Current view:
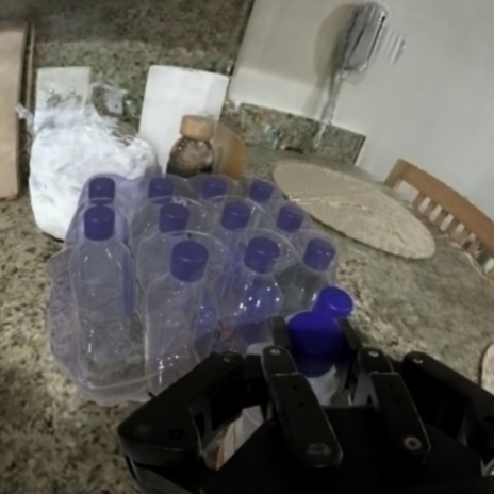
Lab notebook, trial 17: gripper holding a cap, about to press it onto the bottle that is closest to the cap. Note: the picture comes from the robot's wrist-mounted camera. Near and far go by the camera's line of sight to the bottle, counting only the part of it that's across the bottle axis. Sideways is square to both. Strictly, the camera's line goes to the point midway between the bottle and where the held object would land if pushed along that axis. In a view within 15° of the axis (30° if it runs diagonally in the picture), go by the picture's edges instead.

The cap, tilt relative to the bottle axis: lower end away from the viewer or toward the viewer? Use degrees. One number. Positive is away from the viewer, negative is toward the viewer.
10
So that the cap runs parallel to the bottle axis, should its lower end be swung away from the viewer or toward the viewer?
Toward
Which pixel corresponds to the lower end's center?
(308, 354)
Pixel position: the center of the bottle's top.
(319, 380)
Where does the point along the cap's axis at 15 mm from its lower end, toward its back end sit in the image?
(313, 337)
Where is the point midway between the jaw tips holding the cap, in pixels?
(306, 334)
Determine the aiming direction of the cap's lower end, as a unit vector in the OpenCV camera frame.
[-0.05, 0.71, 0.71]
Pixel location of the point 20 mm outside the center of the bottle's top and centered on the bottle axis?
(334, 359)
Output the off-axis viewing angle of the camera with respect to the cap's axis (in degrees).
37
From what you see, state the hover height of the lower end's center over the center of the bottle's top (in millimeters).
18
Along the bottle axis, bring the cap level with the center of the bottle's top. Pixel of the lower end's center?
(296, 372)
